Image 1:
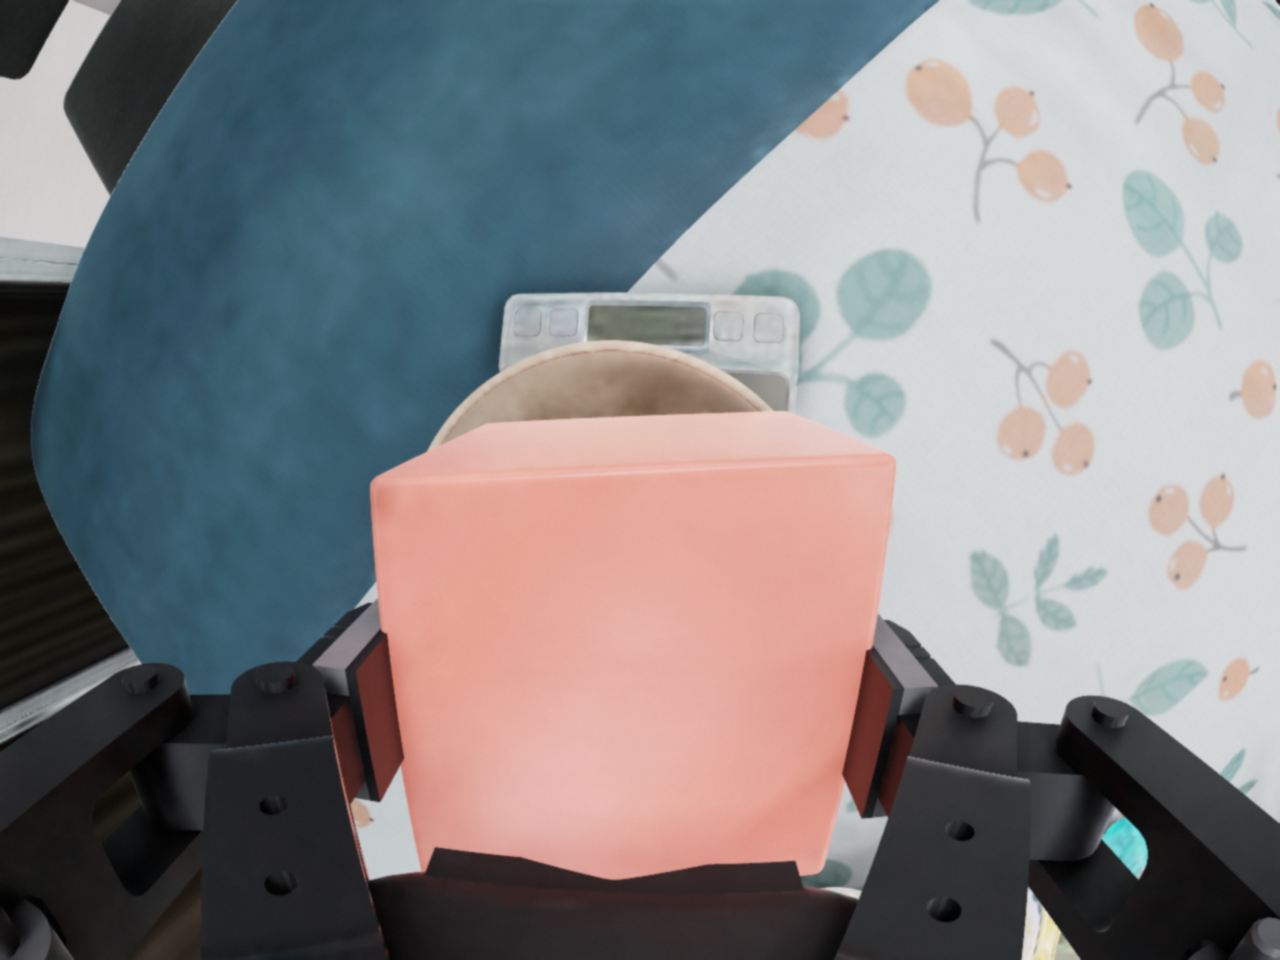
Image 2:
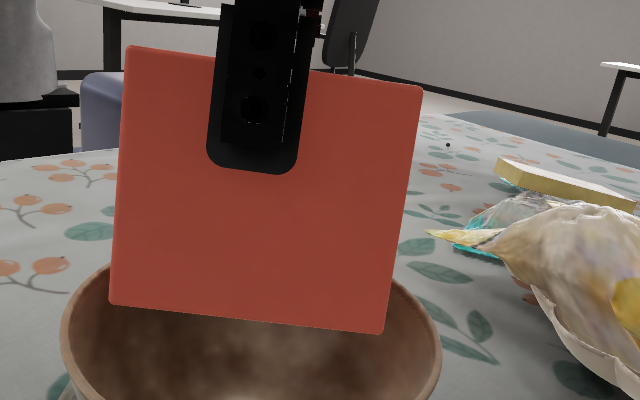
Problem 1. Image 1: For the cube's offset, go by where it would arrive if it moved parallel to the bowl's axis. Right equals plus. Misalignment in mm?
8.2 mm
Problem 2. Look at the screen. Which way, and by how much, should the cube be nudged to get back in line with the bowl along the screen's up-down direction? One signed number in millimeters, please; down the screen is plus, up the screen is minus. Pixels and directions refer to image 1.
+4.5 mm
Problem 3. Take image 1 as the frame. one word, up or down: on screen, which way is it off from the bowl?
up
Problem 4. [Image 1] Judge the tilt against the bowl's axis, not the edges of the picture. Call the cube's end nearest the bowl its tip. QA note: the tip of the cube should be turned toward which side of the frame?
Right
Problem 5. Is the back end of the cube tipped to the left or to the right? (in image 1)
right
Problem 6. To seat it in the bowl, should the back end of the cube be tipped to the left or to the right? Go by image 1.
left
